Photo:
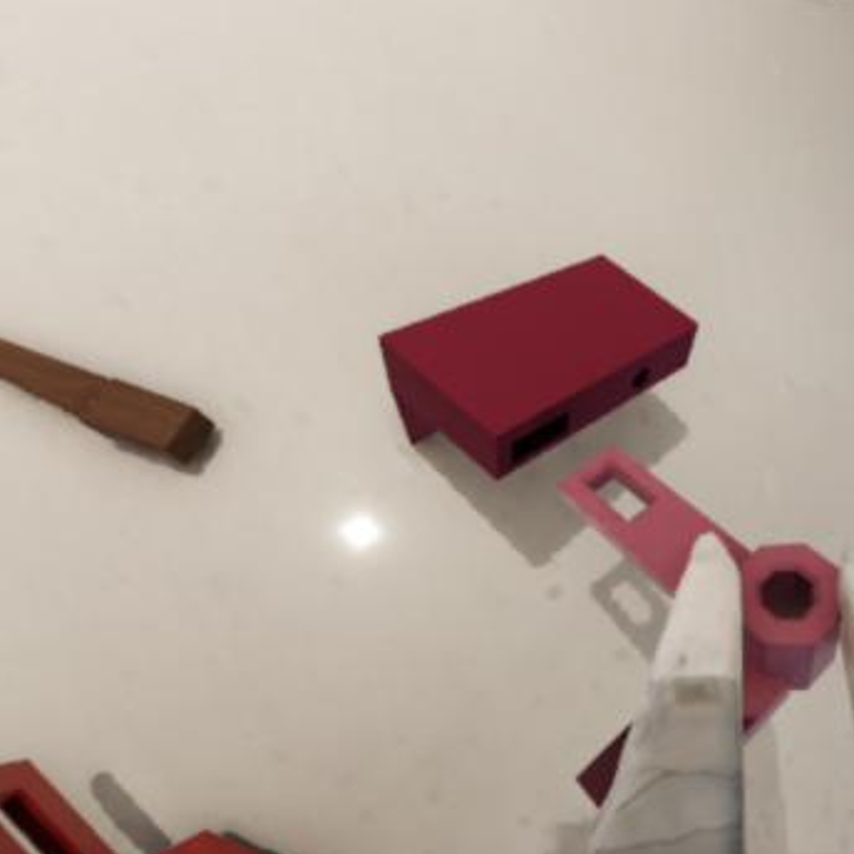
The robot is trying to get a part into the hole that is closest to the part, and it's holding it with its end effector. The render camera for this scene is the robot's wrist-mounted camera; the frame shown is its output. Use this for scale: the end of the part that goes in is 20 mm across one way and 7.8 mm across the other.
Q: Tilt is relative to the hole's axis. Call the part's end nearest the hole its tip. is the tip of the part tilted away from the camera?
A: yes
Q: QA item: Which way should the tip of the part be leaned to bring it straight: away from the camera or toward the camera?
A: The tip should be leaned 15° toward the camera.
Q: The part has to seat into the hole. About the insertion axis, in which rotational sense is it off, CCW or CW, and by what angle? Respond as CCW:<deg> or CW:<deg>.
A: CCW:14
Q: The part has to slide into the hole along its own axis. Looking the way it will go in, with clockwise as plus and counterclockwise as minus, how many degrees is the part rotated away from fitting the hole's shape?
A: -14°
